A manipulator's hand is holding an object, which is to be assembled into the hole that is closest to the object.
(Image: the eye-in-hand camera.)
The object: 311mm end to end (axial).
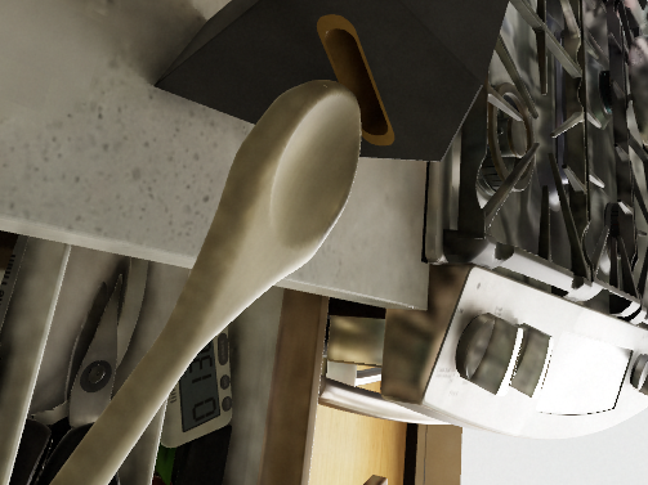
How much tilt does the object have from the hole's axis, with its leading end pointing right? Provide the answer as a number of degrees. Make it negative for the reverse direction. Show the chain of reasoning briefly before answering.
Leading end at x=351, y=99
50 mm back along its center line: x=286, y=194
If it were straight, that would be at x=300, y=202
The difference has a component of 15.9 px left
At about 3.04 px/mm, that's 15.9 / 3.04 = 5.2 mm
Its rear end leans asin(5.2 / 50) = 6° that way, so its leading end points right
Answer: +6
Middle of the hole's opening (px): x=357, y=86
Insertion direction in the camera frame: [0.34, -0.69, 0.64]
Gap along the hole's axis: 7.8 mm
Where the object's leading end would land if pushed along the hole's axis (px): x=358, y=86
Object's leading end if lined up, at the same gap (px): x=351, y=99
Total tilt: 6 degrees
